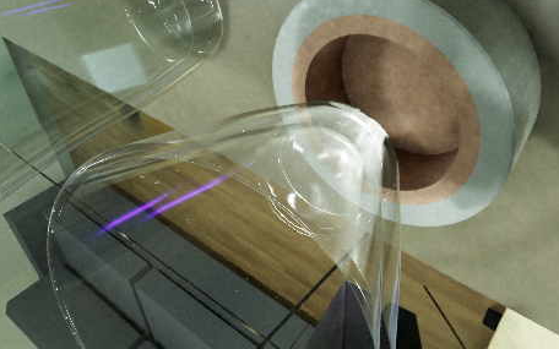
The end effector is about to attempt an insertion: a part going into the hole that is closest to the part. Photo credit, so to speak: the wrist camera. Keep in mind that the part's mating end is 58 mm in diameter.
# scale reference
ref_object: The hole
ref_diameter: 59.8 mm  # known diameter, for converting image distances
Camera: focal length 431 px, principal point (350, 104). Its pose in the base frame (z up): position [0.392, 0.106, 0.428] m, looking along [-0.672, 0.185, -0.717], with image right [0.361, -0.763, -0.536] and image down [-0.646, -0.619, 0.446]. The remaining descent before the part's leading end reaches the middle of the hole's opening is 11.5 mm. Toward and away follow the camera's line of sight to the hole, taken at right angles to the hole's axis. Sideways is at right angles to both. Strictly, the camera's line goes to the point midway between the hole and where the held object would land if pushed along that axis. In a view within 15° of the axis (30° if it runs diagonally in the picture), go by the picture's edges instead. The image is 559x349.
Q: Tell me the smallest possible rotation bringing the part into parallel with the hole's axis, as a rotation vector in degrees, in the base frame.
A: [-7, -17, 0]
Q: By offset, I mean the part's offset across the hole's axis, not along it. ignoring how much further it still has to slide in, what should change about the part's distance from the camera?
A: make it closer
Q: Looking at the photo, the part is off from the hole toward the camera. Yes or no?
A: No
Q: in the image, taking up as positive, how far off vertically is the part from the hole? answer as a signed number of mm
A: -1.2 mm
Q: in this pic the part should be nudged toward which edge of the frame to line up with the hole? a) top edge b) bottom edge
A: a
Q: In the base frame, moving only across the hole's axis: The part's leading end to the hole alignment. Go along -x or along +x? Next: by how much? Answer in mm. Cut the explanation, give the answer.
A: 18.0 mm +x
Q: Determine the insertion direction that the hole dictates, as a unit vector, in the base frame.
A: [0.00, 0.00, -1.00]
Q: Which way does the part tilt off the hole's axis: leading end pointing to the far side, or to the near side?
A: Far side
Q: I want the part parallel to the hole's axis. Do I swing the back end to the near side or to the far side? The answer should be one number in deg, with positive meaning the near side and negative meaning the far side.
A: -18
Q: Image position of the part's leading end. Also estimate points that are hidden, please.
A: (334, 161)
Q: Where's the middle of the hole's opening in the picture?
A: (375, 117)
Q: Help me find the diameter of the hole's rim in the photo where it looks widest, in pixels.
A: 178
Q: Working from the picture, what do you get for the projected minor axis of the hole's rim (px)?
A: 130
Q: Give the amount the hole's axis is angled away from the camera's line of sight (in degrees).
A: 43
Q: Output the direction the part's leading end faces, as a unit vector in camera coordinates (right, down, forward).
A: [0.32, -0.31, 0.90]
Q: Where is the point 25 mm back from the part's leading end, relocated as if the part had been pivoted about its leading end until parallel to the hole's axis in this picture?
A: (288, 205)
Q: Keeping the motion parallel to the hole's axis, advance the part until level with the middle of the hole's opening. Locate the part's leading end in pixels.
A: (351, 145)
